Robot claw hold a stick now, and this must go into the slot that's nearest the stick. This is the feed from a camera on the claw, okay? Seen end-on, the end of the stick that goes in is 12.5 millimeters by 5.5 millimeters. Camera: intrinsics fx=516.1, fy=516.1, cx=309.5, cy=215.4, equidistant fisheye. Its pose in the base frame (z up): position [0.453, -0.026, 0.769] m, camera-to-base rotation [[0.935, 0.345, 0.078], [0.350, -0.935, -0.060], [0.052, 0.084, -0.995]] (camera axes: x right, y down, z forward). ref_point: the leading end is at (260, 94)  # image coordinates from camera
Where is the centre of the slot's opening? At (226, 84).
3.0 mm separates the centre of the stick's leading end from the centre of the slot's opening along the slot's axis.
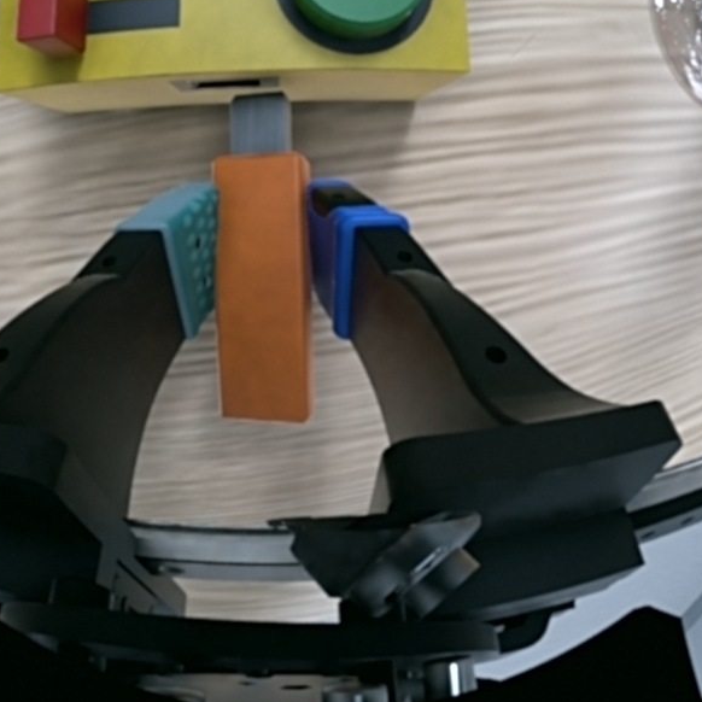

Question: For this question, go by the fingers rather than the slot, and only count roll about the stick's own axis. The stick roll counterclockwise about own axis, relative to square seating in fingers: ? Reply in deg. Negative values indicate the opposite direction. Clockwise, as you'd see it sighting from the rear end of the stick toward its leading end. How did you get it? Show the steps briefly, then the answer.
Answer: Across its leading end, its midline runs from (234, 97) to (288, 92)
Square in the fingers, that would run from (232, 95) to (288, 94)
So it's rolled about 12° counterclockwise
Answer: 12
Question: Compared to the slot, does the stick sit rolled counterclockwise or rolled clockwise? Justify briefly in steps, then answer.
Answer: Across its leading end, its midline runs from (234, 97) to (288, 92)
Matched to the slot, that would run from (232, 95) to (288, 94)
So it's rolled about 14° counterclockwise
Answer: counterclockwise
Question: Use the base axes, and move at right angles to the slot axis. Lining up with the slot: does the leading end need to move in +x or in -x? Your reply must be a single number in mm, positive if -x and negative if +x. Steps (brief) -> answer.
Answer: Move right ≈ -7.7 mm, along [0.92, 0.37, -0.07]
Move away from the camera ≈ 2.0 mm, along [-0.07, -0.03, -1.00]
x: -7.7 × 0.92 + 2.0 × -0.07 = -7.2 mm
Answer: 7.2
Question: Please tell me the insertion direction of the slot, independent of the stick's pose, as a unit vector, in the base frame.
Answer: [-0.37, 0.93, 0.00]
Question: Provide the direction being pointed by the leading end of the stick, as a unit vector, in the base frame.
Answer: [-0.36, 0.92, -0.13]
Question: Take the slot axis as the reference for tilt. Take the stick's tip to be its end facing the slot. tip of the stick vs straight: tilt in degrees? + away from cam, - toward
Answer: +7°
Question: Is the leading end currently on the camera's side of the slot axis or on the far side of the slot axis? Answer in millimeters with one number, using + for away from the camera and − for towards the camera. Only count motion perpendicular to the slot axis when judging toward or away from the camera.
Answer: -2.0
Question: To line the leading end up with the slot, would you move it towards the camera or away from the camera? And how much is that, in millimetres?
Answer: away, 2.0 mm
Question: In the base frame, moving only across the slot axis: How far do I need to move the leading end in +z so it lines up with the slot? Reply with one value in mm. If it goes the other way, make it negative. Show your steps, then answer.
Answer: Move right ≈ -7.7 mm, along [0.92, 0.37, -0.07]
Move away from the camera ≈ 2.0 mm, along [-0.07, -0.03, -1.00]
z: -7.7 × -0.07 + 2.0 × -1.0 = -1.5 mm
Answer: -1.5
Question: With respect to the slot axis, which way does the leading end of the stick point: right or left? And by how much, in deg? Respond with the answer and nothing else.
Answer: right, 1 degree
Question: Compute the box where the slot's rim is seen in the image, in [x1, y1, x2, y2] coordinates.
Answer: [191, 79, 259, 88]
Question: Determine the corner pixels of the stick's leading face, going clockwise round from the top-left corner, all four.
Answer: (230, 94), (285, 89), (290, 95), (238, 100)
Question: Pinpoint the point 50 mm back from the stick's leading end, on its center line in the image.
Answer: (264, 321)
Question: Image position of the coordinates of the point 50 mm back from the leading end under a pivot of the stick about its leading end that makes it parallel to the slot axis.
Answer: (267, 315)
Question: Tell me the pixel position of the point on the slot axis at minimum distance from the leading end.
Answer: (226, 96)
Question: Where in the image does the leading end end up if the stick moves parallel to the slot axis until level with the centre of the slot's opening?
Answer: (260, 81)
